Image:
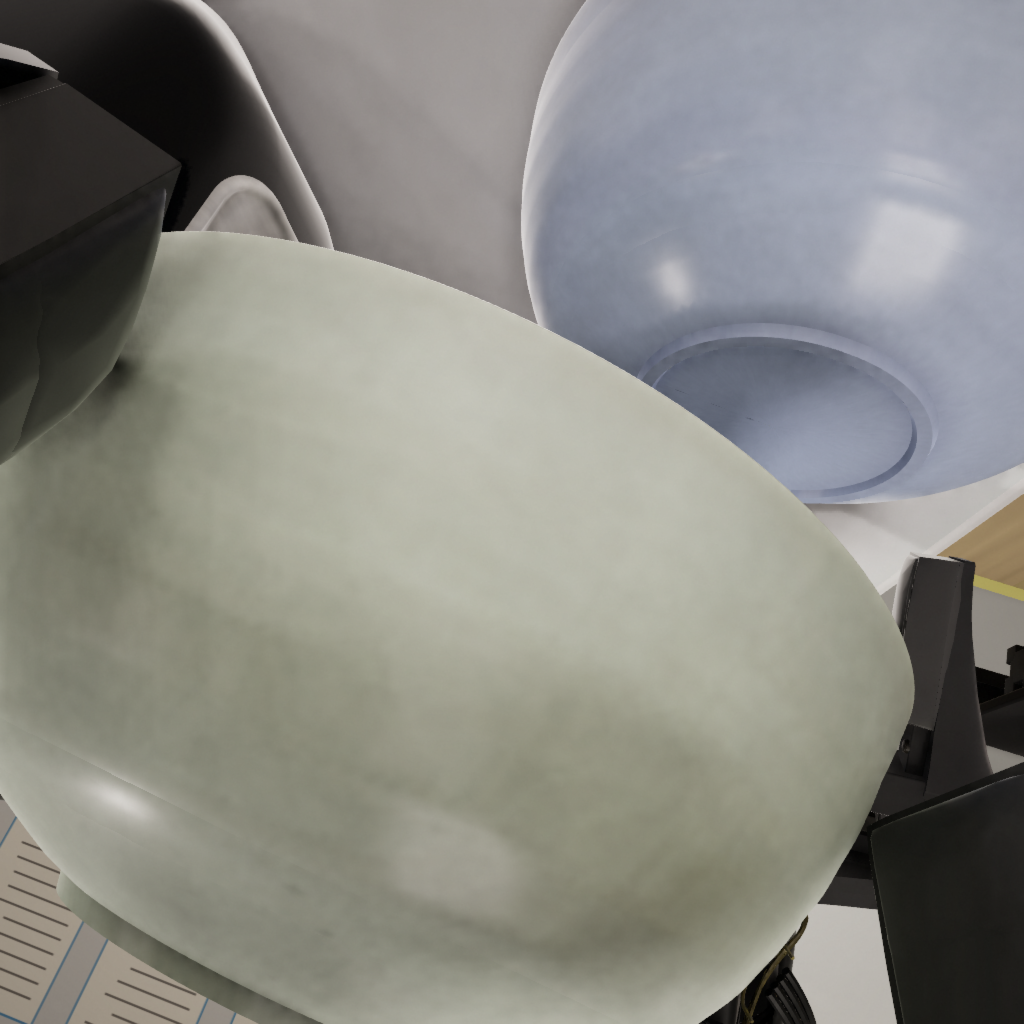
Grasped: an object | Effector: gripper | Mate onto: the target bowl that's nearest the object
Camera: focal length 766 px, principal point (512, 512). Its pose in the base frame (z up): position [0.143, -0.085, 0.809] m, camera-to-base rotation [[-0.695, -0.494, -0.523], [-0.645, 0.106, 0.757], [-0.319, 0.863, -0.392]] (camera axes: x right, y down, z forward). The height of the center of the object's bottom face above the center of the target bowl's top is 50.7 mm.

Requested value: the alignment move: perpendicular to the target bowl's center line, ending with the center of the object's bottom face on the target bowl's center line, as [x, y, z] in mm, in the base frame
[-39.6, -22.6, 0.0]
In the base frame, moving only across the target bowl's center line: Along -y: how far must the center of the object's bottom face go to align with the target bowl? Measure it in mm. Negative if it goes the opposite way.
22.6
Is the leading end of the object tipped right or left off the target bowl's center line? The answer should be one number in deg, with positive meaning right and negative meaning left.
5
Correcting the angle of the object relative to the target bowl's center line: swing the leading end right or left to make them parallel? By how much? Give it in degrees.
5° left
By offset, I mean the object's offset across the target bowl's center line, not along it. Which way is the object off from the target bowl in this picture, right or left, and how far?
Left, 44.3 mm
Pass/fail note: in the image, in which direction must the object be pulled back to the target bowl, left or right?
Right
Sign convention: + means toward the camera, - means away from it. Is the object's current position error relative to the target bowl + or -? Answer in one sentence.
The error is +.
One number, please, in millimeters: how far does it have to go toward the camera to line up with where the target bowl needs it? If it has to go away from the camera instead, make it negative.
-10.6 mm
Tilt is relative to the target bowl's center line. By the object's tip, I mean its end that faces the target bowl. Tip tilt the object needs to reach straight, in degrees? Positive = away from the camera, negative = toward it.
-5°
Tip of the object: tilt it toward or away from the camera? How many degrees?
Toward, 5°
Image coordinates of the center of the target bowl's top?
(772, 431)
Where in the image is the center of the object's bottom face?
(452, 584)
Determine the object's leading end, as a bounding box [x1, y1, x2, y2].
[54, 226, 916, 772]
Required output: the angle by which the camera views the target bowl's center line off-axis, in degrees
56
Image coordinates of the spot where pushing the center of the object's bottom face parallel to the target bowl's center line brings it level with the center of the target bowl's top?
(549, 335)
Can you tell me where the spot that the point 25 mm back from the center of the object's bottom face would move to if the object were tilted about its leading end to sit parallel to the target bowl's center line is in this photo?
(392, 740)
